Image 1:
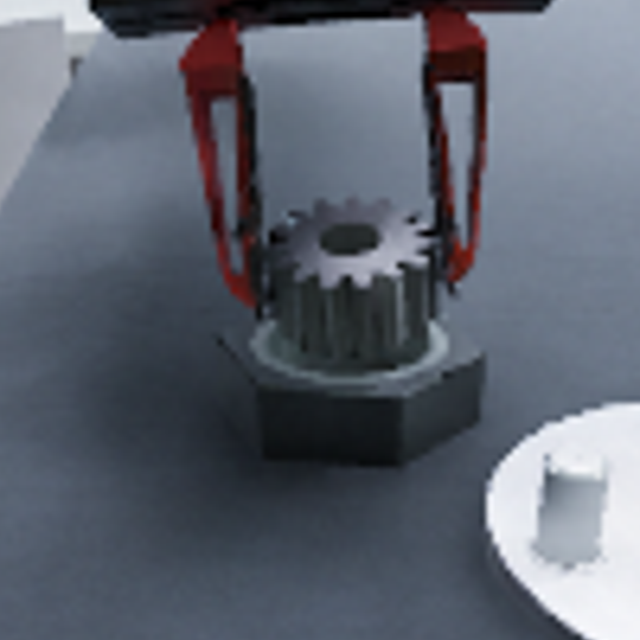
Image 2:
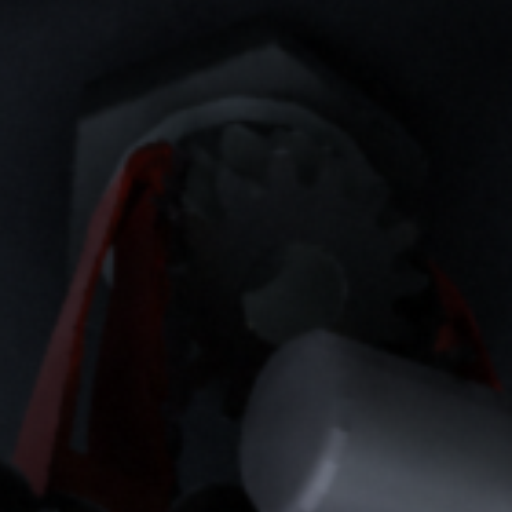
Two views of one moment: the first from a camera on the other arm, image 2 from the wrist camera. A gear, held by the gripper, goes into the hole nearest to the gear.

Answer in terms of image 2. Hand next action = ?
Swing the gear's rear end 12.2° to the left and 7.8° away from the viewer, pivoting on its leading end. Shift the gear 0.2 cm away from the viewer. Then guide it straight in.
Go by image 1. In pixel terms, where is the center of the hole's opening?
(349, 340)
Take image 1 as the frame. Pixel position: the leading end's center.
(356, 314)
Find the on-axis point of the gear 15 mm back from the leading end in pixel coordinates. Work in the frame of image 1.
(352, 270)
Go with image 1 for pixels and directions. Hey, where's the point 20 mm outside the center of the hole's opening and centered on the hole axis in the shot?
(349, 274)
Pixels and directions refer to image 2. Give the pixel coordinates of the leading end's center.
(244, 249)
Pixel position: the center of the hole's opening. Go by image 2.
(243, 237)
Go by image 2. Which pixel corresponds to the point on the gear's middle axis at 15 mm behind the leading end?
(272, 275)
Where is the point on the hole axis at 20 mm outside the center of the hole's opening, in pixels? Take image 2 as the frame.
(258, 292)
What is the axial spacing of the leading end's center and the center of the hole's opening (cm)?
0.9
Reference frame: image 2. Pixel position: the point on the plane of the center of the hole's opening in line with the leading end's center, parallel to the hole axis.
(238, 227)
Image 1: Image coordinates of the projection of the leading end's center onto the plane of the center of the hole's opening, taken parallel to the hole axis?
(356, 343)
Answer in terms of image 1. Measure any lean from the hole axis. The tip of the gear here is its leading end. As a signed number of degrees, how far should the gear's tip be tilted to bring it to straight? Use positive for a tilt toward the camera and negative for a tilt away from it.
+13.9°
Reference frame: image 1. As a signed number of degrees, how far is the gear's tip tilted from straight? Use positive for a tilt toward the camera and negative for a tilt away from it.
-13.9°
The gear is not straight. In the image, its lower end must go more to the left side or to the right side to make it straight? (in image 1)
left
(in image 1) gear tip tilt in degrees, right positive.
3.9
